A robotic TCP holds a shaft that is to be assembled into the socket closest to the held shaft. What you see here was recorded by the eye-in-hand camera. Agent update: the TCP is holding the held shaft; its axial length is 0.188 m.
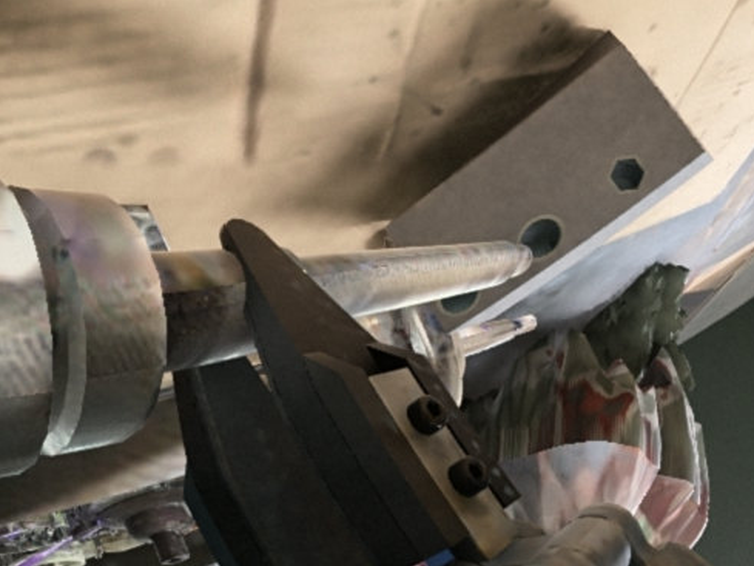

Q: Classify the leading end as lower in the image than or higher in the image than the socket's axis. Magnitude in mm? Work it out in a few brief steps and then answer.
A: Leading end at (515,260), socket at (540,238)
Gap along the axis ≈ 36.5 mm
Pushed straight in, it lands at (549,253)
Its miss has a component of 16.6 px toward the bottom of the picture
Scale that way ≈ 2.71 px/mm
Offset = 16.6 / 2.71 = 6.1 mm
Answer: lower, 6.1 mm

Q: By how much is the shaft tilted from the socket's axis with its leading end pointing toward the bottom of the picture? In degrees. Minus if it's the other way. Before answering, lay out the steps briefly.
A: Leading end at (515,260)
50 mm back along its center line: (444,272)
If it were straight, that would be at (447,273)
The difference has a component of 1.2 px toward the top of the picture
At about 3.94 px/mm, that's 1.2 / 3.94 = 0.3 mm
Its rear end leans asin(0.3 / 50) = 0° that way
Answer: 0

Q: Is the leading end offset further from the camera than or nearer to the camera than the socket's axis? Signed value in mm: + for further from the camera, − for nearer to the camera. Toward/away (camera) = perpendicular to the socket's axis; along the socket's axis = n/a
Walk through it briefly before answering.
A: Leading end at (515,260), socket at (540,238)
Gap along the axis ≈ 36.5 mm
Pushed straight in, it lands at (549,253)
Its miss has a component of 6.9 px nearer to the camera
Scale that way ≈ 2.6 px/mm
Offset = 6.9 / 2.6 = 2.7 mm
Answer: -2.7

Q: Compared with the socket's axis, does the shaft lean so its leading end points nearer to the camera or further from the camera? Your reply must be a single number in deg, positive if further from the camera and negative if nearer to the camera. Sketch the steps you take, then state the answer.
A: Leading end at (515,260)
50 mm back along its center line: (444,272)
If it were straight, that would be at (447,273)
The difference has a component of 2.8 px further from the camera
At about 3.58 px/mm, that's 2.8 / 3.58 = 0.8 mm
Its rear end leans asin(0.8 / 50) = 1° that way, so its leading end points nearer to the camera
Answer: -1

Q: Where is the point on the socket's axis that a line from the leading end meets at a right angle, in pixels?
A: (504,242)
